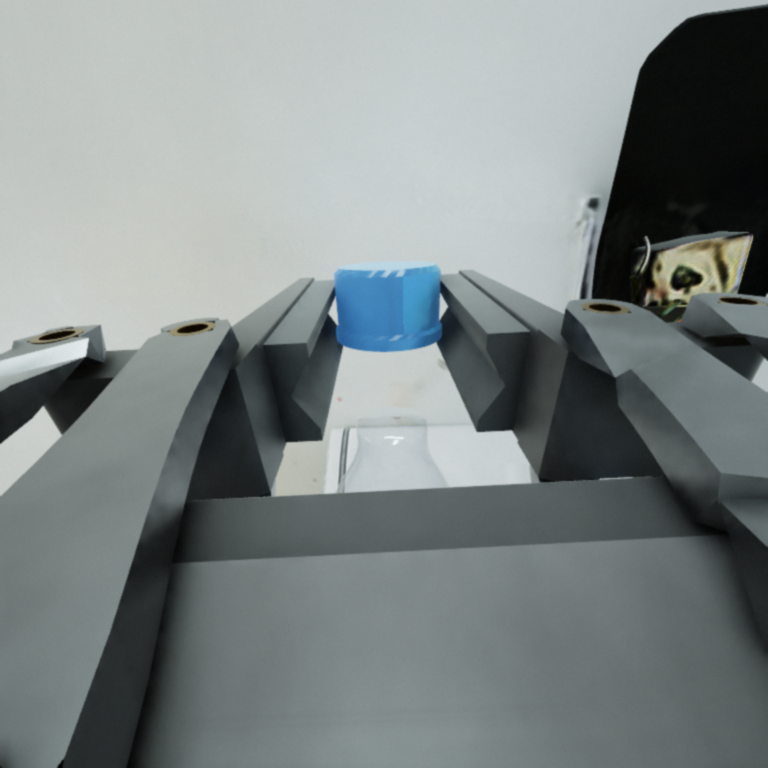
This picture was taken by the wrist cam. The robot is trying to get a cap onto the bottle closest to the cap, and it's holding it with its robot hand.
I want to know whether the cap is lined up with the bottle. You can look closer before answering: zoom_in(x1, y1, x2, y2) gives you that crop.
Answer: zoom_in(260, 230, 520, 490)
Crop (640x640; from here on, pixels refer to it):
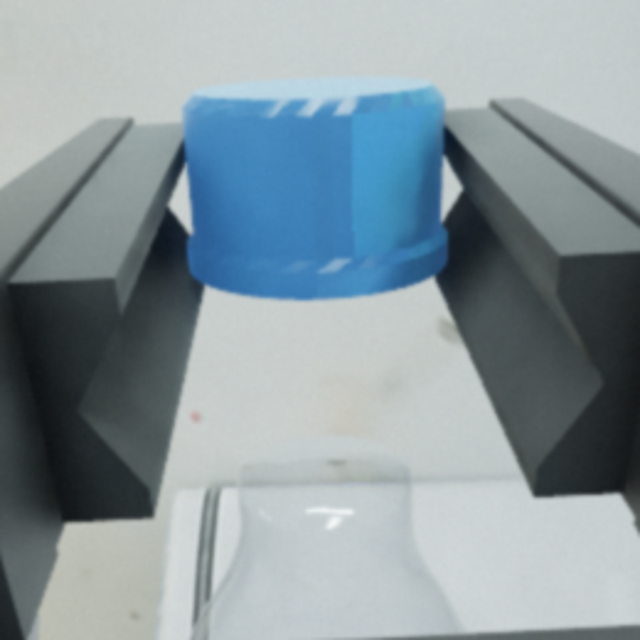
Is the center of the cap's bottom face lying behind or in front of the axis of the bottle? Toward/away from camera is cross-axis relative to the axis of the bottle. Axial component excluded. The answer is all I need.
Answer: in front
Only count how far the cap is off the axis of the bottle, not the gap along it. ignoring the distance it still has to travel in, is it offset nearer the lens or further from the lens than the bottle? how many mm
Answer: nearer the lens, 2.4 mm
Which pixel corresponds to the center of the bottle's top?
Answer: (324, 476)
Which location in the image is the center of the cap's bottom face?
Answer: (317, 259)
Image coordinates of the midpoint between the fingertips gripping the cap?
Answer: (314, 197)
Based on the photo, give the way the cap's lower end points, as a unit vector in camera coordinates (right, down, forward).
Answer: [0.04, 0.91, 0.41]
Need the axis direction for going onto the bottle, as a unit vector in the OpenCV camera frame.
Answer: [0.04, 0.91, 0.42]
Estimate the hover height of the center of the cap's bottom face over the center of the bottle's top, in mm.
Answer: 33.9 mm
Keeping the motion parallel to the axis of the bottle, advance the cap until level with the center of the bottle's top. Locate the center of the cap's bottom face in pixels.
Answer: (324, 485)
